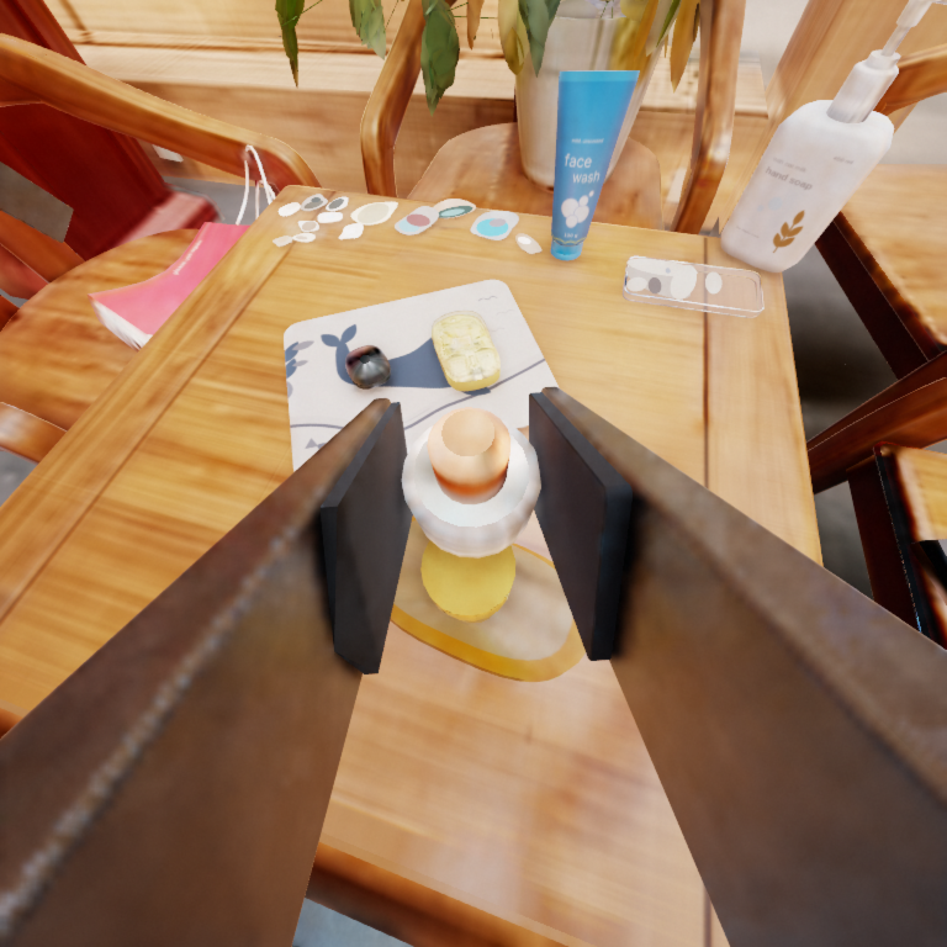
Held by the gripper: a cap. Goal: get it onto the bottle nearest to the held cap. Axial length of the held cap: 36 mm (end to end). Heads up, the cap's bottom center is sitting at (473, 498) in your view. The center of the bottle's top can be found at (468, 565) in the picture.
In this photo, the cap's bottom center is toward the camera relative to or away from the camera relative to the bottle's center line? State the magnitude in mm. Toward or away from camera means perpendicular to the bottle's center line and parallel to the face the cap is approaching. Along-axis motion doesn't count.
15.3 mm away
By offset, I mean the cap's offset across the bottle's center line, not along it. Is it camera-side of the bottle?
No.
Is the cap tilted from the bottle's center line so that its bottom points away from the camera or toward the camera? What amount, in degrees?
4° away
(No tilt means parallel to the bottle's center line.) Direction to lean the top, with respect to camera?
Away from the camera.
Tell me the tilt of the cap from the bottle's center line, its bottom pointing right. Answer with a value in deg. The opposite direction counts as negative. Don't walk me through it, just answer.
0
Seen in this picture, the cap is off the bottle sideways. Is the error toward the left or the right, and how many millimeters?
Toward the right, 3.8 mm
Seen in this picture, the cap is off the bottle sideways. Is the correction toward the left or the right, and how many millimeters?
Toward the left, 3.8 mm
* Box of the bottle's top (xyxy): [420, 519, 515, 615]
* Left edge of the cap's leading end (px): (414, 507)
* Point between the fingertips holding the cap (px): (469, 451)
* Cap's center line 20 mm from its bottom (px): (471, 469)
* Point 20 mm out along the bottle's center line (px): (463, 544)
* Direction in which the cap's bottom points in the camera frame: [0.02, 0.38, 0.92]
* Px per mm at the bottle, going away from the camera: 3.8
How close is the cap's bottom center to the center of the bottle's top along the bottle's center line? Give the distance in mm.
Hard to tell when looking along the axis: roughly 4 to 15 mm. A look from the side would settle it.
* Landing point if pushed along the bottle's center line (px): (474, 509)
